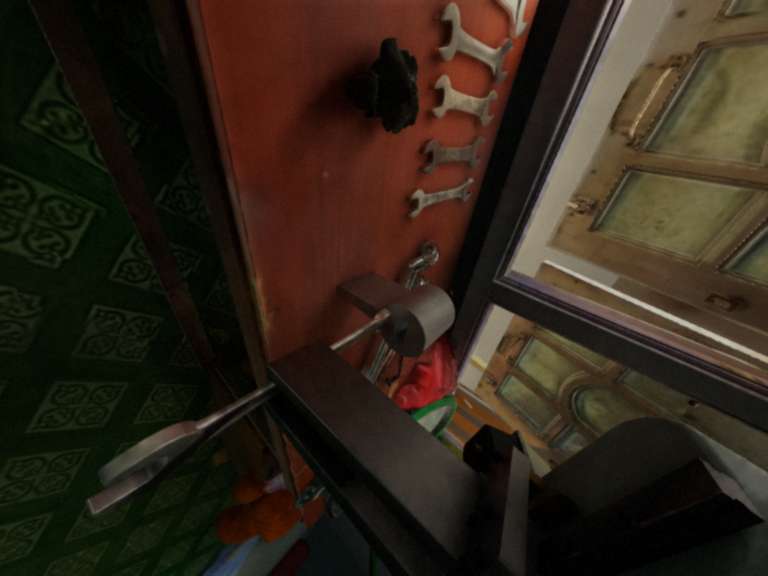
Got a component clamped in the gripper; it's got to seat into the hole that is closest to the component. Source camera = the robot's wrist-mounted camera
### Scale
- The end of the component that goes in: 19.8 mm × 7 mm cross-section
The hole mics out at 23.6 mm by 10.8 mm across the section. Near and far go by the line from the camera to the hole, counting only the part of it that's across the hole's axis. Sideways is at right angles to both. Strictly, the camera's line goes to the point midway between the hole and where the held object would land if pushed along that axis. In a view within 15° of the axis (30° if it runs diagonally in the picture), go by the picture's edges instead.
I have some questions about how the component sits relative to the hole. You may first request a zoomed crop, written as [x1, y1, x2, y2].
[300, 240, 430, 370]
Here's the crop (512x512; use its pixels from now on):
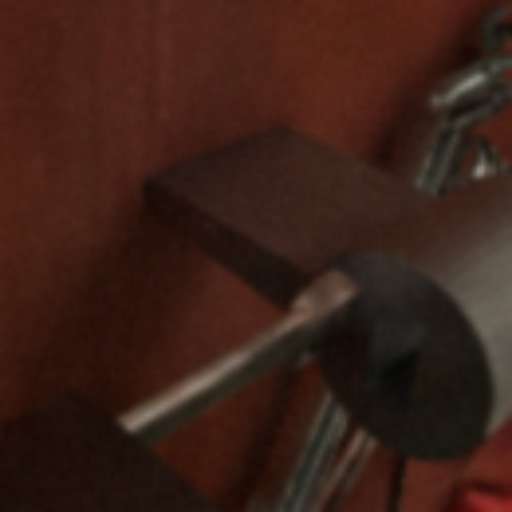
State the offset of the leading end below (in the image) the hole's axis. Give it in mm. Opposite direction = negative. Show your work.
Leading end at [342, 303], hole at [393, 358]
Gap along the axis ≈ 1.9 mm
Pushed straight in, it lands at [348, 299]
Its miss has a component of 73.7 px up in the image
Scale that way ≈ 5.17 px/mm
Offset = 73.7 / 5.17 = 14.3 mm
Answer: -14.3
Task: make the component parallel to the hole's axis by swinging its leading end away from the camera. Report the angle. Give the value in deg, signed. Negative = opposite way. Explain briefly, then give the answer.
Leading end at [342, 303]
50 mm back along its center line: [177, 405]
If it were straight, that would be at [141, 428]
The difference has a component of 35.9 px closer to the camera
At about 3.2 px/mm, that's 35.9 / 3.2 = 11.2 mm
Its tail end leans asin(11.2 / 50) = 13° that way, so its leading end points farther from the camera
Answer: -13
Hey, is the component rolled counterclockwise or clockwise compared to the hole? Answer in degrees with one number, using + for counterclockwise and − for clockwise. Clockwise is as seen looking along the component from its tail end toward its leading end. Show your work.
Across its leading end, its midline runs from [329, 291] to [355, 315]
Matched to the hole, that would run from [327, 295] to [357, 311]
So it's rolled about 16° clockwise
Answer: -16
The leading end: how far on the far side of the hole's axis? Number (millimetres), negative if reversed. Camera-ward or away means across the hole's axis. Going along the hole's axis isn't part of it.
+1.4
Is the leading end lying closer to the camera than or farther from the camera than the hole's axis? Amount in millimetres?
Farther, 1.4 mm
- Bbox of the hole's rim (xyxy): [362, 296, 426, 417]
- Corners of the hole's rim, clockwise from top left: [381, 296], [426, 325], [404, 417], [362, 388]
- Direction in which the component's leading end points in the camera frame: [0.51, -0.21, 0.83]
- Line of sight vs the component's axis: 36 degrees
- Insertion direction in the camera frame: [0.65, -0.32, 0.69]
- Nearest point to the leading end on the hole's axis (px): [387, 362]
